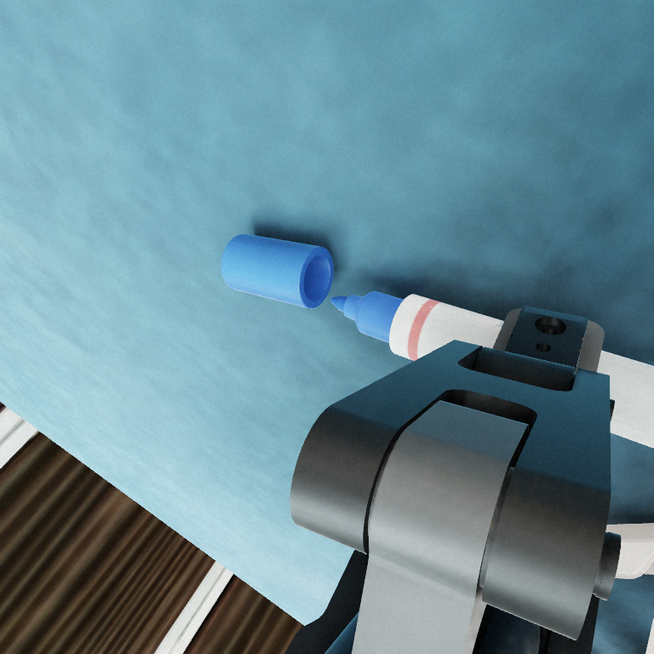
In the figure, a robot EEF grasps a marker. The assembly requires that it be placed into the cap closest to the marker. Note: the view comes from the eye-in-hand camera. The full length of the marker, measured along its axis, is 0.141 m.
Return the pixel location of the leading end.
(331, 299)
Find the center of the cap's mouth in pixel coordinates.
(317, 278)
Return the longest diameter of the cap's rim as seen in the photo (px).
46 px
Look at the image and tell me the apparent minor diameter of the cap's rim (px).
24 px
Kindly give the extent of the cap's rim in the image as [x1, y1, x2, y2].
[304, 255, 329, 300]
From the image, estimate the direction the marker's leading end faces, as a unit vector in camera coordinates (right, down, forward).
[-0.81, -0.30, 0.50]
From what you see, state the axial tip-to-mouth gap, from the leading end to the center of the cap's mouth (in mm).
2.5 mm
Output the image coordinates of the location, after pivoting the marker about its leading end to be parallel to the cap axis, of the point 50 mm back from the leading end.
(490, 336)
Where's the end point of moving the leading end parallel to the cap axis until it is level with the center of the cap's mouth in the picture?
(324, 298)
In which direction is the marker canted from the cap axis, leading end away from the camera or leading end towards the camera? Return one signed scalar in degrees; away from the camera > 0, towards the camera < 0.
1
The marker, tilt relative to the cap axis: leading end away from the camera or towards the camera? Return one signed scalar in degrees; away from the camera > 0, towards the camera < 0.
1
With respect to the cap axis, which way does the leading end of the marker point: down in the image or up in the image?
up
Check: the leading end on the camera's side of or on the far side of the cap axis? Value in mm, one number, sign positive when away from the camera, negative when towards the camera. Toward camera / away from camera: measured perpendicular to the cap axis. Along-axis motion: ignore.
6.8
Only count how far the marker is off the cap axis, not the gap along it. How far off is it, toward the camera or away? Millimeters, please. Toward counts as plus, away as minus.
-6.8 mm
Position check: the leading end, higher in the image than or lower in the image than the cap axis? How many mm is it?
lower, 5.5 mm
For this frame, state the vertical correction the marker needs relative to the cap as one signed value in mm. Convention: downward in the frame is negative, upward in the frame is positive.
+5.5 mm
